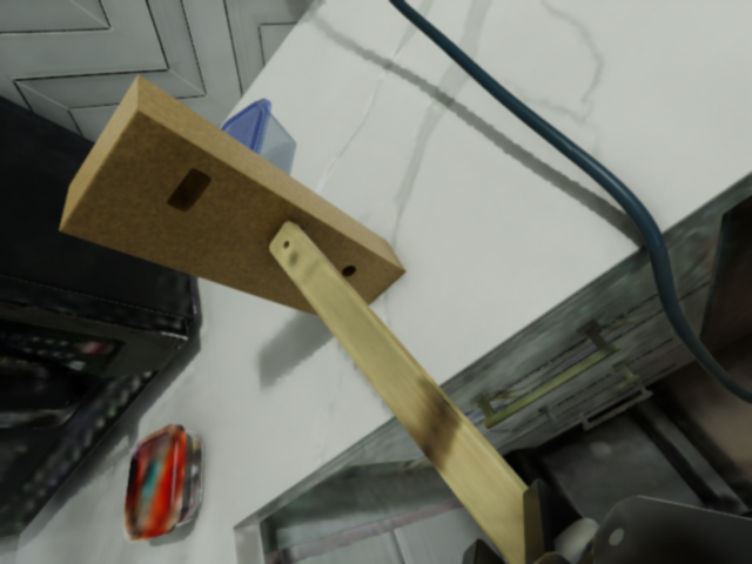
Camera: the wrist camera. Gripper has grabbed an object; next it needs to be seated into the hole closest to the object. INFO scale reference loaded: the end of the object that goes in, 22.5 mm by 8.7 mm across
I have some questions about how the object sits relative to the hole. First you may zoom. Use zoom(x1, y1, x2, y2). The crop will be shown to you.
zoom(210, 120, 410, 320)
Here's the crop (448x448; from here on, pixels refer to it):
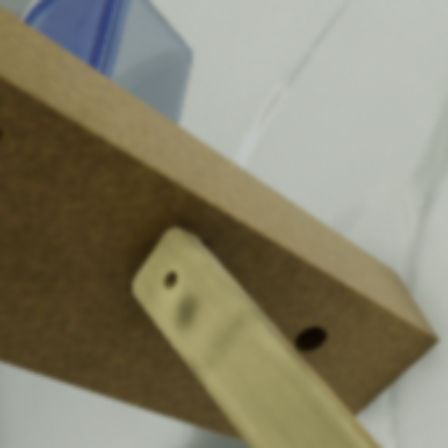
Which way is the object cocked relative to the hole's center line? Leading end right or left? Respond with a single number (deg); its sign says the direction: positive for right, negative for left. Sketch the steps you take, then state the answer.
Leading end at (160, 258)
50 mm back along its center line: (247, 364)
If it were straight, that would be at (207, 389)
The difference has a component of 45.9 px right
At about 4.28 px/mm, that's 45.9 / 4.28 = 10.7 mm
Its tail end leans asin(10.7 / 50) = 12° that way, so its leading end points left
Final answer: -12
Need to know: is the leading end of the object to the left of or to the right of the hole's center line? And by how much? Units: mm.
Left, 1.0 mm
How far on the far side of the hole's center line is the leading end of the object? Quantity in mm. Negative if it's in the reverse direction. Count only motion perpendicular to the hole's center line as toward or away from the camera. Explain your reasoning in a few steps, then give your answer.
Leading end at (160, 258), hole at (167, 267)
Gap along the axis ≈ 2.5 mm
Pushed straight in, it lands at (158, 252)
Its miss has a component of 16.6 px to the near side
Scale that way ≈ 2.79 px/mm
Offset = 16.6 / 2.79 = 5.9 mm
Final answer: -5.9
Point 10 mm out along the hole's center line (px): (175, 290)
